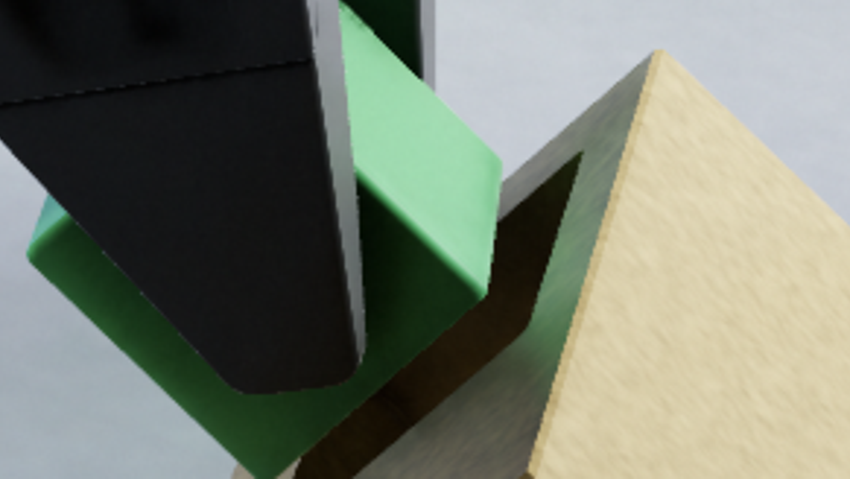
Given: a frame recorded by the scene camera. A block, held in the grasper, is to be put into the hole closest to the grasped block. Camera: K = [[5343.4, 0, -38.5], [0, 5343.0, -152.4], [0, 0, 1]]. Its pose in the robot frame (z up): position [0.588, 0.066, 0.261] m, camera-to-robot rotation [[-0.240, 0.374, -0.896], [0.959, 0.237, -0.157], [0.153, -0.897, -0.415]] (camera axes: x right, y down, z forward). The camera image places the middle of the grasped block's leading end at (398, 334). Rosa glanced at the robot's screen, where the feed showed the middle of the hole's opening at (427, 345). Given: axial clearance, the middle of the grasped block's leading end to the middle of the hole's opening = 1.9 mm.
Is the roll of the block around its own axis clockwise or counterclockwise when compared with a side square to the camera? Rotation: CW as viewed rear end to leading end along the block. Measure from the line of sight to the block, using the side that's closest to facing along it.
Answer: clockwise
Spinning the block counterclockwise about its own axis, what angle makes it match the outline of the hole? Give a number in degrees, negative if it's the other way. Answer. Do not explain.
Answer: -7
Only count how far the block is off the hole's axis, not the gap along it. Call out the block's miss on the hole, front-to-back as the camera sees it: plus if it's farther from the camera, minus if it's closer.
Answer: +2.5 mm
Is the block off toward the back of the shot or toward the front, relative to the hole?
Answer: Toward the back
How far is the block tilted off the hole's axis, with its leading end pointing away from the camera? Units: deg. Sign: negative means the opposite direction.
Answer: +1
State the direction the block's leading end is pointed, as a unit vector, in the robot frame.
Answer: [-0.01, 0.83, -0.56]
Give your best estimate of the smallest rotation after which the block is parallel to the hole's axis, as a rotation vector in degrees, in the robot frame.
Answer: [1, 0, -1]
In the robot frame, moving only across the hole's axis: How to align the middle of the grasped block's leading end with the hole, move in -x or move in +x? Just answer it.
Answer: +x
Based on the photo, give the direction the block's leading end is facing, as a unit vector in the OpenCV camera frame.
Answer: [0.71, 0.69, 0.11]
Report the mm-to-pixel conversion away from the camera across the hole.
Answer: 2.6
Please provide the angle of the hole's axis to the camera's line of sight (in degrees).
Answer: 77
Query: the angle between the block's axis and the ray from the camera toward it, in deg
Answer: 77
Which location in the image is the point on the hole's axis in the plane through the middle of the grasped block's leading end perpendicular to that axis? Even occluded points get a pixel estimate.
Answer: (411, 330)
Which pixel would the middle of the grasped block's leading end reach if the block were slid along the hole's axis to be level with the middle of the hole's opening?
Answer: (415, 349)
